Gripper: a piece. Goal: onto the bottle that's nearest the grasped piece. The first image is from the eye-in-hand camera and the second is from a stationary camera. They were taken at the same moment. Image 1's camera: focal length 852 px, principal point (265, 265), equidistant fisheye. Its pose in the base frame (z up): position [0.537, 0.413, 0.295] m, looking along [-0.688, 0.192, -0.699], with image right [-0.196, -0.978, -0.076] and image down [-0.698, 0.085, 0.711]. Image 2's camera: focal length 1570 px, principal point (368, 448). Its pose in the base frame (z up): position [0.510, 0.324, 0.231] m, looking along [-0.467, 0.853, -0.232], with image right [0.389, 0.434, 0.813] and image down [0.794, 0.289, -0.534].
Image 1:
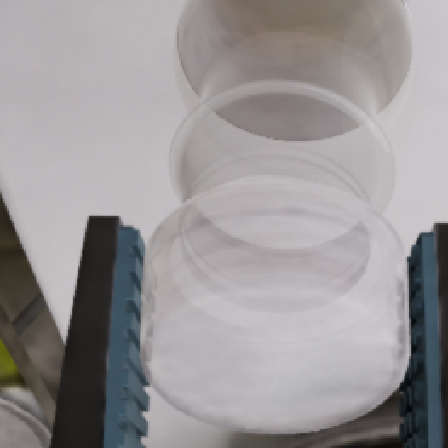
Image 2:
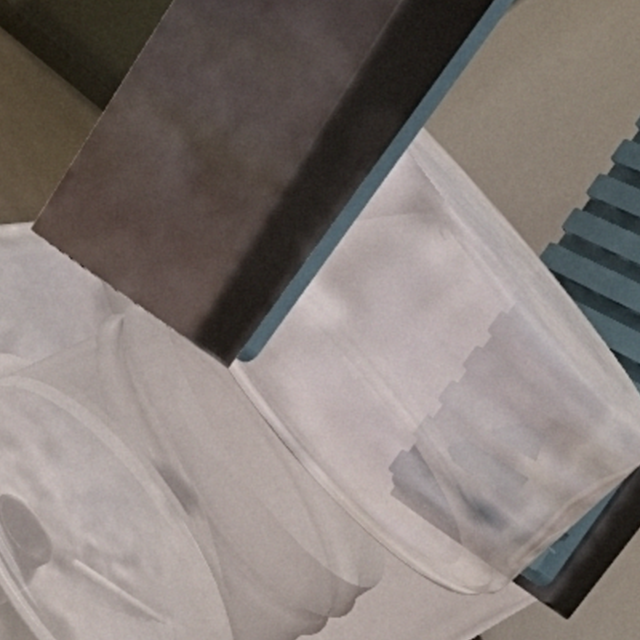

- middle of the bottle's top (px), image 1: (275, 236)
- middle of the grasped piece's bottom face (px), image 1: (275, 267)
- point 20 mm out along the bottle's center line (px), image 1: (266, 326)
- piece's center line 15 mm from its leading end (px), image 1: (275, 344)
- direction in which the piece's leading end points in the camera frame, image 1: [0.01, -0.76, 0.64]
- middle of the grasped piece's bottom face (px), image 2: (334, 406)
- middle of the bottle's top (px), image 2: (252, 450)
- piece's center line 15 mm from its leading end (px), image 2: (467, 295)
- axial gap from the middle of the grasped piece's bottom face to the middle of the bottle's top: 8.8 mm
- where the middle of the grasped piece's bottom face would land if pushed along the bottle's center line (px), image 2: (253, 460)
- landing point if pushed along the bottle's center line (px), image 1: (278, 230)
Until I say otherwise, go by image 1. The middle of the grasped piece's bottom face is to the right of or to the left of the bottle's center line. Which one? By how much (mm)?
right, 0.5 mm
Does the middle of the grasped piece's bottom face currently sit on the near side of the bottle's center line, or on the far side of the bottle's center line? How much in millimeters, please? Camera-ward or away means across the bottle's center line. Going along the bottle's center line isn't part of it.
near side, 1.6 mm
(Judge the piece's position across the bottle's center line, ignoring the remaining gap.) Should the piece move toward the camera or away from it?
away
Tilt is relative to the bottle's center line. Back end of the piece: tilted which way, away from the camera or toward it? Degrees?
Away from the camera, 4°
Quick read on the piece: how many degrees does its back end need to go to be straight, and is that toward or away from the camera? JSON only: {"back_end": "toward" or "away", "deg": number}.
{"back_end": "toward", "deg": 4}
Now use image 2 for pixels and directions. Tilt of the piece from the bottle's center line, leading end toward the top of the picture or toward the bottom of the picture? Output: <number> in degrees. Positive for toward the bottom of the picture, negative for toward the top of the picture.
6
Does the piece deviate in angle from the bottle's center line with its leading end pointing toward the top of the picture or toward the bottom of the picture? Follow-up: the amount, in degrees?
down, 6 degrees
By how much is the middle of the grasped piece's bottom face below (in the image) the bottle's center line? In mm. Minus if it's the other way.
0.8
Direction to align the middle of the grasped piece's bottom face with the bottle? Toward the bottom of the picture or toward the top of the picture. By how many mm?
up, 0.8 mm
